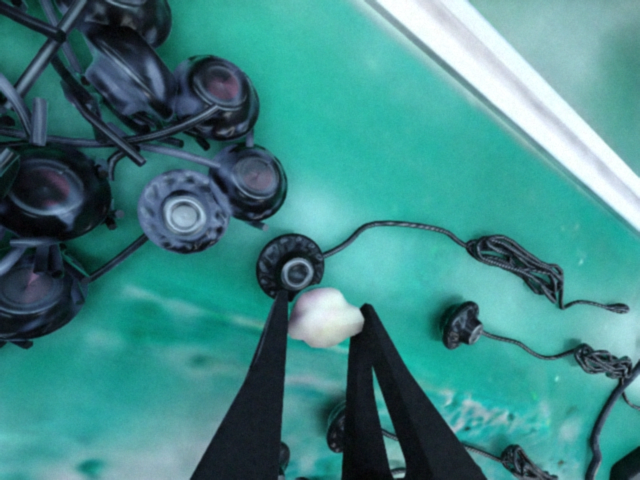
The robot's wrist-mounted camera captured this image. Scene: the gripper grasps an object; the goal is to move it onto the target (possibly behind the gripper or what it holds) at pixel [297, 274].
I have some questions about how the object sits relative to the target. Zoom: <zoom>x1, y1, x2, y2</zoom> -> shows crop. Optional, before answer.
<zoom>260, 230, 390, 360</zoom>
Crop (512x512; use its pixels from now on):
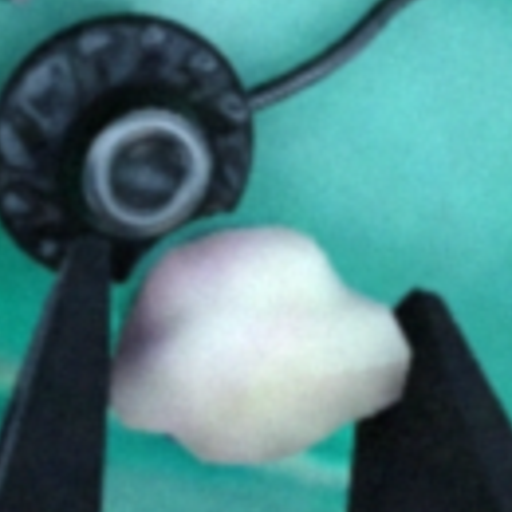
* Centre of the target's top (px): x=148, y=174
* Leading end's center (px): x=229, y=317
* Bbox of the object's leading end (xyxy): [118, 213, 337, 417]
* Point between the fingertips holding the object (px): x=245, y=288
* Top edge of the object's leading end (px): x=230, y=212
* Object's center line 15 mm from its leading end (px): x=253, y=385
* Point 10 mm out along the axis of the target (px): x=171, y=196
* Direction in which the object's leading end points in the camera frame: [-0.17, -0.24, 0.96]
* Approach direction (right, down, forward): [-0.36, -0.18, 0.91]
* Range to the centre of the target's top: 16.8 cm
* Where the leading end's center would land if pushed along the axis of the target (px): x=142, y=222
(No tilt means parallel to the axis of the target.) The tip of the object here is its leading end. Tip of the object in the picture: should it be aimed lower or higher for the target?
lower
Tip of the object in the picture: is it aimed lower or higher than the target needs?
higher
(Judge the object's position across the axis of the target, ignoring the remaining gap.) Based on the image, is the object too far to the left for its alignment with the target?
Yes
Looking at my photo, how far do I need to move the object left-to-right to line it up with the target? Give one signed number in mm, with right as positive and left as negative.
+1 mm
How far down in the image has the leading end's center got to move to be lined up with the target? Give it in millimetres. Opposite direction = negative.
-7
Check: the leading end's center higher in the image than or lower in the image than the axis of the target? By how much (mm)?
Lower, 7 mm
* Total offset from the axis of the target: 7 mm
